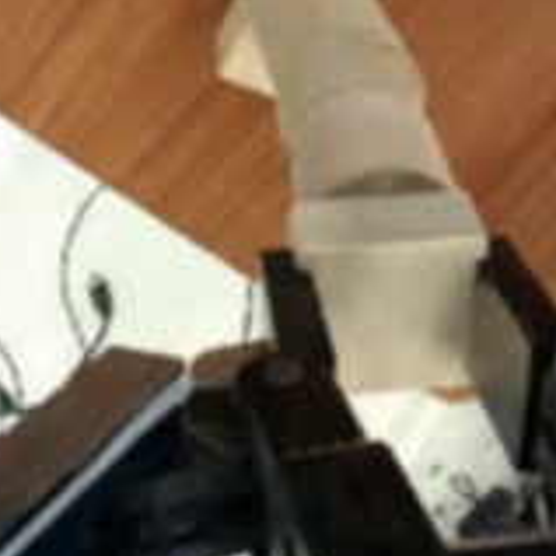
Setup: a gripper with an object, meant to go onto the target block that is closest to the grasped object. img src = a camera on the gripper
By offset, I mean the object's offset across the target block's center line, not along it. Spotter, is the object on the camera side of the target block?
No
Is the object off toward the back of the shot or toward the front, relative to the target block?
Toward the back
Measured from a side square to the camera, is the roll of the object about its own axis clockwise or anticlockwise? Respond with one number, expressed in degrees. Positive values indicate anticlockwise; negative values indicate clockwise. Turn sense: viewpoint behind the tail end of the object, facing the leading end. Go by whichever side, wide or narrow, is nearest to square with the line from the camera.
-14
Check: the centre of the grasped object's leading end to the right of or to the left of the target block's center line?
left
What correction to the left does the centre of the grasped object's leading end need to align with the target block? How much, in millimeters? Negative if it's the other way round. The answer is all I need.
-2.9
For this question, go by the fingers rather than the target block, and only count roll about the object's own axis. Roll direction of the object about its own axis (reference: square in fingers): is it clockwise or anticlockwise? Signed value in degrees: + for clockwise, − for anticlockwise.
-1
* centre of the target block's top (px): (386, 243)
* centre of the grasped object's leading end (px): (375, 269)
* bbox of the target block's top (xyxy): [302, 168, 468, 312]
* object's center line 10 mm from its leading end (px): (385, 305)
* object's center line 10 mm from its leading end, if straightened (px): (384, 304)
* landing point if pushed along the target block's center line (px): (372, 258)
